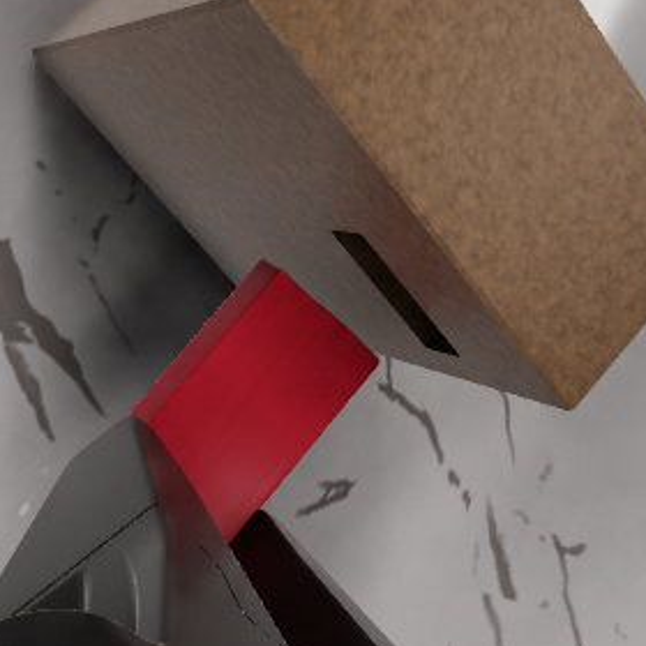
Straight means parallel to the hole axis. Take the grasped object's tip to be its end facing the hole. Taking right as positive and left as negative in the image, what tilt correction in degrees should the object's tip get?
3°
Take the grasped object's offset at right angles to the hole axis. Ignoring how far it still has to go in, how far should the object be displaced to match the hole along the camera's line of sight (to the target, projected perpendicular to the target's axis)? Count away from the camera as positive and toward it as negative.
-4.7 mm
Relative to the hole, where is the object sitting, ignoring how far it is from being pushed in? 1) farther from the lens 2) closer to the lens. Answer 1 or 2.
1
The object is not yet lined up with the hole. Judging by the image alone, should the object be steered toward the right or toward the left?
Toward the right
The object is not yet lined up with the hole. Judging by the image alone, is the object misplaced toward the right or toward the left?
Toward the left
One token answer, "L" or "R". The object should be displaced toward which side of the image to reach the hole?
R
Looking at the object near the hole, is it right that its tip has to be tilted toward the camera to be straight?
No
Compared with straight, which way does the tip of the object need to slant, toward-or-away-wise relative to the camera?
Away from the camera
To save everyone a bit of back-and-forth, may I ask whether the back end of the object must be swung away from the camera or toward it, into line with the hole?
Toward
